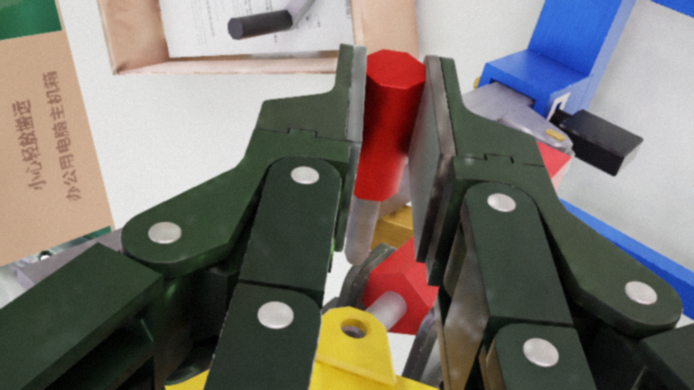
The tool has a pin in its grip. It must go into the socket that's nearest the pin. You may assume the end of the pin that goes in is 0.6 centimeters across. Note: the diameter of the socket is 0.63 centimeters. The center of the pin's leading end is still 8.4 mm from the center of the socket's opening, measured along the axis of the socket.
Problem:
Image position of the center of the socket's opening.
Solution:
(354, 326)
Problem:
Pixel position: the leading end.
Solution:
(355, 258)
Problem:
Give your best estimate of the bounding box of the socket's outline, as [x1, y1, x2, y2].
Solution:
[341, 317, 368, 336]
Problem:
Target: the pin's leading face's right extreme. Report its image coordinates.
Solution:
(365, 261)
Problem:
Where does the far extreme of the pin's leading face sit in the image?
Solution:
(357, 250)
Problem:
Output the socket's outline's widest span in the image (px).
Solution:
28
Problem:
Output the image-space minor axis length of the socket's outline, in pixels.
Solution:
18
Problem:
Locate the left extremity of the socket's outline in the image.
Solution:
(341, 322)
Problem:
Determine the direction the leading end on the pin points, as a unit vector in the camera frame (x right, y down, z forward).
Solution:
[-0.12, 0.70, 0.70]
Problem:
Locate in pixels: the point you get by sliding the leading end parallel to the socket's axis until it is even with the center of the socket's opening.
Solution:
(347, 284)
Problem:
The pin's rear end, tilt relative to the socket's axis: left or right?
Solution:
left
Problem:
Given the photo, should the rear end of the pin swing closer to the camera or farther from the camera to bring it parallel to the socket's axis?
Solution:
farther
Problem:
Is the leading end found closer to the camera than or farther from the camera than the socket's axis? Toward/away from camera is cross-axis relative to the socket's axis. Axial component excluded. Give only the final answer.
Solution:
farther
